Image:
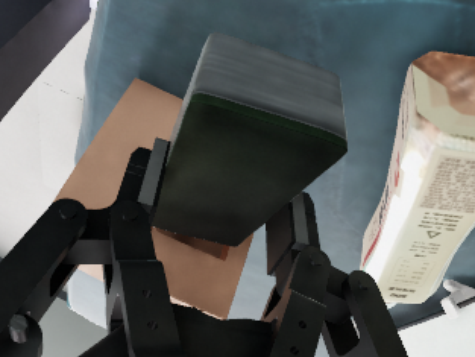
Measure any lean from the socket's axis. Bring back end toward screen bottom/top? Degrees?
Toward screen top, 7°
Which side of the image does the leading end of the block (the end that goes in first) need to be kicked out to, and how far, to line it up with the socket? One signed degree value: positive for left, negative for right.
4°
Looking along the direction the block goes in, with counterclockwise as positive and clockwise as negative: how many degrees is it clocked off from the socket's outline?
10°
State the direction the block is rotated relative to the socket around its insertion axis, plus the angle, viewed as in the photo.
counterclockwise, 10°
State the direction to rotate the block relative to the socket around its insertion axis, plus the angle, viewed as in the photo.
clockwise, 10°
